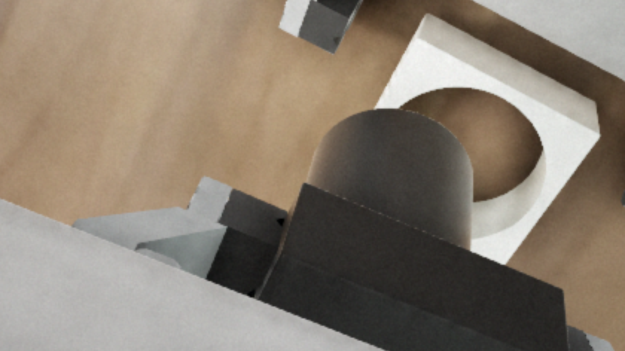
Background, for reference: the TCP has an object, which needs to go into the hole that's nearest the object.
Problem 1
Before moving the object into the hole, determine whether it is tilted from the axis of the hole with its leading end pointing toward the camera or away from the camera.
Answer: Toward
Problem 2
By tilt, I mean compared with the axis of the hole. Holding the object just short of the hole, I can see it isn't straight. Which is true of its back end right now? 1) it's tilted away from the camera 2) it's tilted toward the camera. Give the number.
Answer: 1
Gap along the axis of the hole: 16.9 mm
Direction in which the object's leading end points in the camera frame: [0.15, -0.62, 0.77]
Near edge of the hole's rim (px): (479, 89)
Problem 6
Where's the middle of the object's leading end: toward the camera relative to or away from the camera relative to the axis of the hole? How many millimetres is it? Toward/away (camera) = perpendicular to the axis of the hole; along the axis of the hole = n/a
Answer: Toward, 2.5 mm
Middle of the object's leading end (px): (391, 176)
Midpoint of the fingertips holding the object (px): (390, 291)
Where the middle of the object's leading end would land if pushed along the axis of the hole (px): (402, 143)
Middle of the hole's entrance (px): (458, 167)
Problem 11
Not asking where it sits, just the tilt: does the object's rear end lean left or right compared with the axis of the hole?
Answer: Right
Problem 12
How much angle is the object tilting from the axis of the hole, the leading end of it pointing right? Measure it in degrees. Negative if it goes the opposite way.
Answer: -5
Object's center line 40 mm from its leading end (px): (371, 302)
